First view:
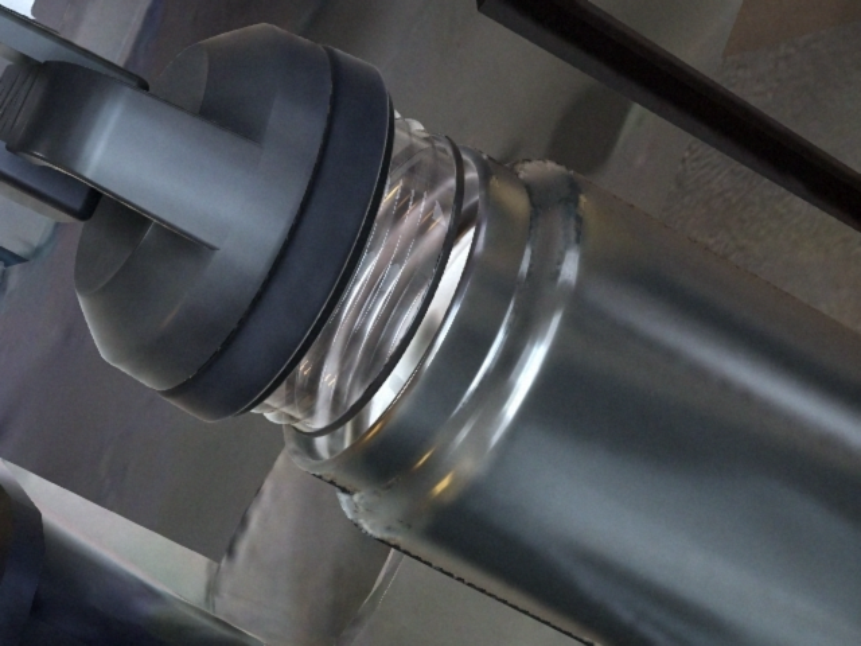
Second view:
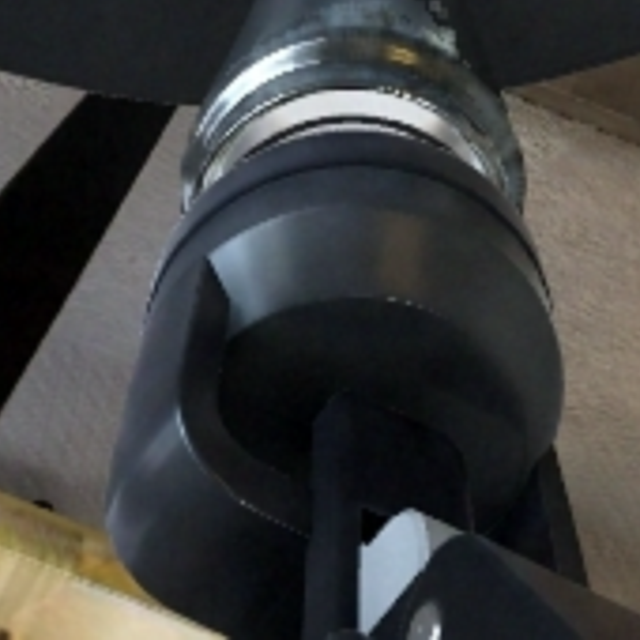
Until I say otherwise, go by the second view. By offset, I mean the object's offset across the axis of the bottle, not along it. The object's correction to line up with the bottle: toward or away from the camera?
Toward
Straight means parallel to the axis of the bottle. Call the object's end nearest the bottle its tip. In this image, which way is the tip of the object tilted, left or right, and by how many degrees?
Left, 2 degrees
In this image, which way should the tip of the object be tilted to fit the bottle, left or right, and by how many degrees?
Right, 2 degrees
